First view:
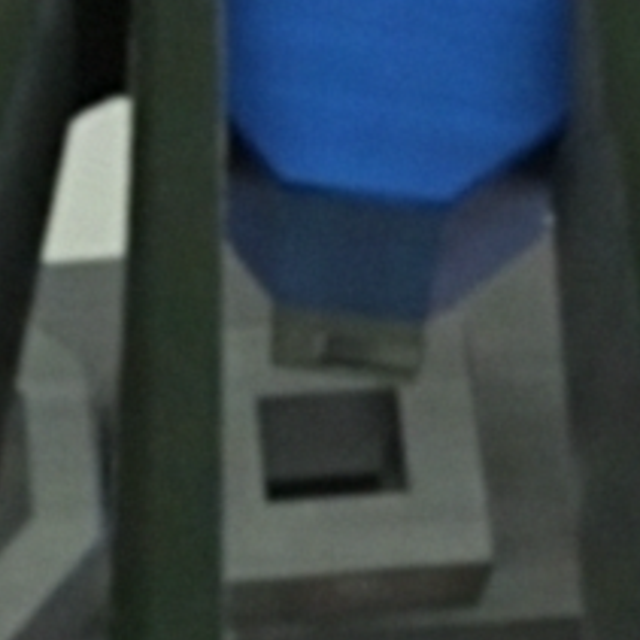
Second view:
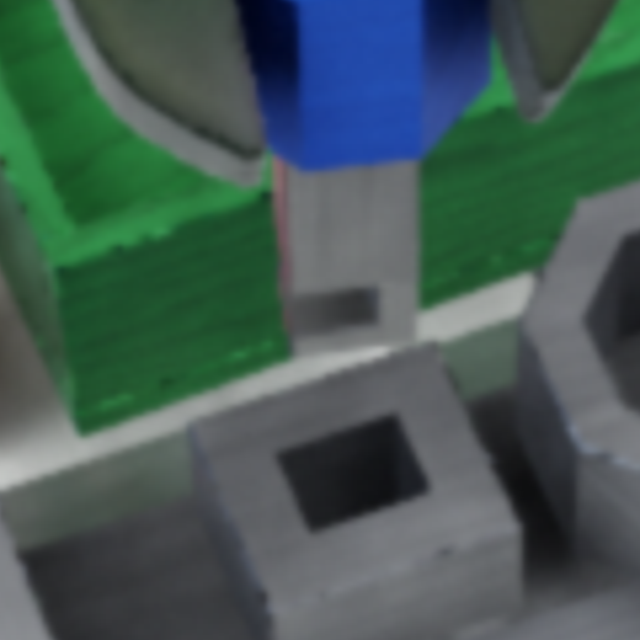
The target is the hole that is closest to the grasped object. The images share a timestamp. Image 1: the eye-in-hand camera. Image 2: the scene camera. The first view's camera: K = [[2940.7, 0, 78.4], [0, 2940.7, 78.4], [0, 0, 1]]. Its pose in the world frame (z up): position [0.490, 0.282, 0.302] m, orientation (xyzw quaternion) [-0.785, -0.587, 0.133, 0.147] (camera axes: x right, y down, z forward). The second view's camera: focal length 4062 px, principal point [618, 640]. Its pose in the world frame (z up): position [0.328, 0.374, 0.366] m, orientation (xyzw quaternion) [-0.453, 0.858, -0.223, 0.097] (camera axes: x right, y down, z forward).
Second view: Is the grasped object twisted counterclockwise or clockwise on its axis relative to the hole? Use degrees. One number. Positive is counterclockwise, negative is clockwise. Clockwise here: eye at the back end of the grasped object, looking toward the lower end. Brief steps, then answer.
Across its lower end, its midline runs from [284, 320] to [411, 305]
Matched to the hole, that would run from [287, 332] to [407, 293]
So it's rolled about 13° clockwise
So: -13
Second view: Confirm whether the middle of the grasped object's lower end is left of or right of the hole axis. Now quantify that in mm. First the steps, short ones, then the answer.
Lower end at [348, 312], hole at [353, 472]
Gap along the axis ≈ 20.8 mm
Pushed straight in, it lands at [355, 481]
Its miss has a component of 1.1 px right
Scale that way ≈ 15.01 px/mm
Offset = 1.1 / 15.01 = 0.1 mm
So: Right, 0.1 mm
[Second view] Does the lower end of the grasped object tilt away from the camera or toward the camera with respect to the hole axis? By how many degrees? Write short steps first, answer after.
Lower end at [348, 312]
20 mm back along its center line: [343, 121]
If it were straight, that would be at [340, 125]
The difference has a component of 4.3 px away from the camera
At about 14.22 px/mm, that's 4.3 / 14.22 = 0.3 mm
Its back end leans asin(0.3 / 20) = 1° that way, so its lower end points toward the camera
So: Toward, 1°
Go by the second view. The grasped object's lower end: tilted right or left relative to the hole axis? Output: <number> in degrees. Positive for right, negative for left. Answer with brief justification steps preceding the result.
Lower end at [348, 312]
20 mm back along its center line: [343, 121]
If it were straight, that would be at [340, 125]
The difference has a component of 3.8 px right
At about 17.32 px/mm, that's 3.8 / 17.32 = 0.2 mm
Its back end leans asin(0.2 / 20) = 1° that way, so its lower end points left
So: -1
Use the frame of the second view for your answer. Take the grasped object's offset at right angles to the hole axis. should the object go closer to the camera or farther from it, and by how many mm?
farther from the camera, 0.7 mm
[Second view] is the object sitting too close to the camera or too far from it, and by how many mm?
too close to the camera, 0.7 mm
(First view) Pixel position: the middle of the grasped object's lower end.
[350, 324]
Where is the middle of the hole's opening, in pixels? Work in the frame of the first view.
[331, 444]
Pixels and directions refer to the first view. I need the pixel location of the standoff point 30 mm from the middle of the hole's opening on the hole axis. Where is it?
[357, 281]
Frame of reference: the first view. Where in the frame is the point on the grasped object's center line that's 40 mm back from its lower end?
[385, 31]
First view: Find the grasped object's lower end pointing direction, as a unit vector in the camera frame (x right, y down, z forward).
[0.05, 0.38, 0.93]
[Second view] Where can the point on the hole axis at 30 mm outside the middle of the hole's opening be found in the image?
[343, 220]
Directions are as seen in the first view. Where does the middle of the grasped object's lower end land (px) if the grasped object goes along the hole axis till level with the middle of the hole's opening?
[333, 432]
